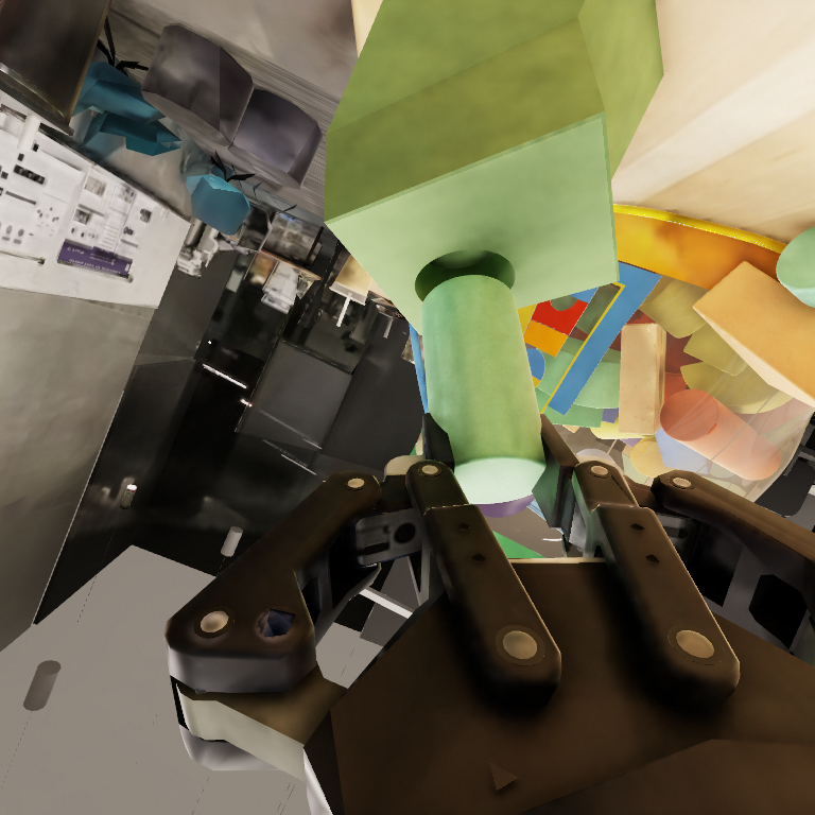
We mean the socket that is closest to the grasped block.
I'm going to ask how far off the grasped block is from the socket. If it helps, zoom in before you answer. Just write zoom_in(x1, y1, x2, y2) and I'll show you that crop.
zoom_in(310, 210, 660, 560)
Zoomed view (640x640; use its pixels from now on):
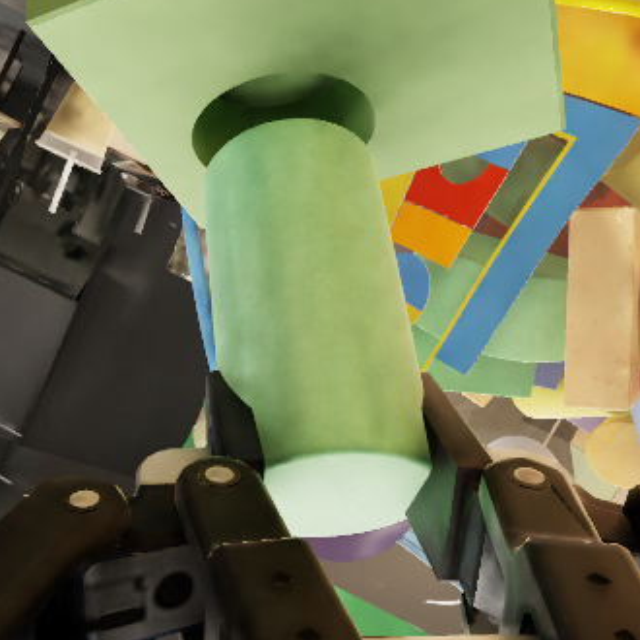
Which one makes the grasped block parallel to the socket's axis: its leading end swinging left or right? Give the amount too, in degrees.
1 degree right
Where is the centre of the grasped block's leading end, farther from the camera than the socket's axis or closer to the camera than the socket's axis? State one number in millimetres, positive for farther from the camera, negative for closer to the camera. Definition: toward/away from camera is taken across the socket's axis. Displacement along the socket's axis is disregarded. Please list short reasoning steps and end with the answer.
Leading end at [288, 181], socket at [282, 134]
Gap along the axis ≈ 11.7 mm
Pushed straight in, it lands at [283, 136]
Its miss has a component of 2.0 px farther from the camera
Scale that way ≈ 2.77 px/mm
Offset = 2.0 / 2.77 = 0.7 mm
So: 0.7
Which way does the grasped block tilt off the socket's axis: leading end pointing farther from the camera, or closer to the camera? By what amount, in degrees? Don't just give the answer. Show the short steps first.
If it were straight, the grasped block would be seen about 57° from end-on
It's seen about 47° from end-on
Its rear end leans 57 - 47 = 10° closer to the camera, so its leading end points farther from the camera
So: 10 degrees farther
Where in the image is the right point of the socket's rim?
[375, 121]
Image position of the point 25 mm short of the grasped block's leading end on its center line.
[299, 274]
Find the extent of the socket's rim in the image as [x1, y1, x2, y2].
[191, 72, 375, 186]
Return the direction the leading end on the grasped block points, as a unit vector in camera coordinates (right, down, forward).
[-0.03, -0.85, 0.53]
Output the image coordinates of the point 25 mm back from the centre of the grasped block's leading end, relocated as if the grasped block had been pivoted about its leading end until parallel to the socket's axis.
[299, 285]
